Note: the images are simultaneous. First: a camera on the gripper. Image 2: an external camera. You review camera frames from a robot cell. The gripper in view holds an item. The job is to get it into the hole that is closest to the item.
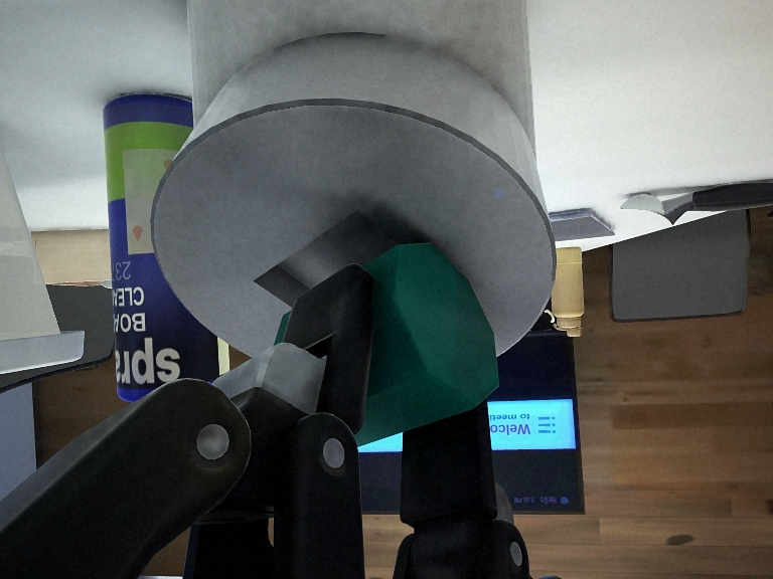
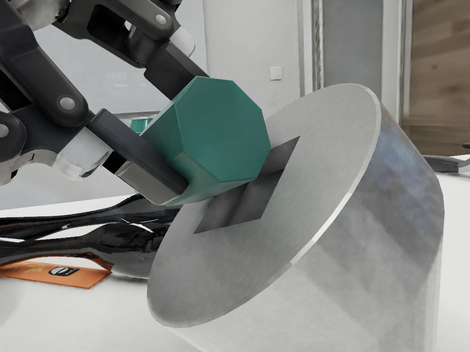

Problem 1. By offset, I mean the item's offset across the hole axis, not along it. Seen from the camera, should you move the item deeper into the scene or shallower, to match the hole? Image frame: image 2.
Shallower

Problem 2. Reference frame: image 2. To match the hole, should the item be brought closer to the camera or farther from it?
Closer

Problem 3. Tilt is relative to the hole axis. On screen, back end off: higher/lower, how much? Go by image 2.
Lower, 2°

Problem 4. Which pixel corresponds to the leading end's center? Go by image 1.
x=390, y=293

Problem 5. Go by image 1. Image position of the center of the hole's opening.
x=352, y=288

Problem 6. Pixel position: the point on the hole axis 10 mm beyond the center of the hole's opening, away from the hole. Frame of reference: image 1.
x=347, y=315

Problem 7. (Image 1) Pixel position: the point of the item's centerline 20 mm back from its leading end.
x=384, y=352

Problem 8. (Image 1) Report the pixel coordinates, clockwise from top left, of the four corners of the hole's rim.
x=252, y=281, x=357, y=209, x=453, y=295, x=348, y=345

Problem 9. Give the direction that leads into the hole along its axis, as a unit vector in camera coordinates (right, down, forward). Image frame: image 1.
[0.07, -0.74, 0.67]

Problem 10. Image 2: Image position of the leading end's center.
x=232, y=177

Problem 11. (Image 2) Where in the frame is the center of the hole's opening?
x=244, y=186

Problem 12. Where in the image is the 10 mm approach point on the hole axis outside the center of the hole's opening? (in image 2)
x=226, y=169

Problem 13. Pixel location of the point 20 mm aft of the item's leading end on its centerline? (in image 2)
x=196, y=145

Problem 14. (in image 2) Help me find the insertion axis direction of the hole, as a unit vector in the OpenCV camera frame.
[0.69, 0.65, 0.32]

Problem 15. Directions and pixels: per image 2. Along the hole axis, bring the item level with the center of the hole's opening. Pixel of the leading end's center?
x=236, y=181

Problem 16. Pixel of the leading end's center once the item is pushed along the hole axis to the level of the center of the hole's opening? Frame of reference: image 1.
x=391, y=286
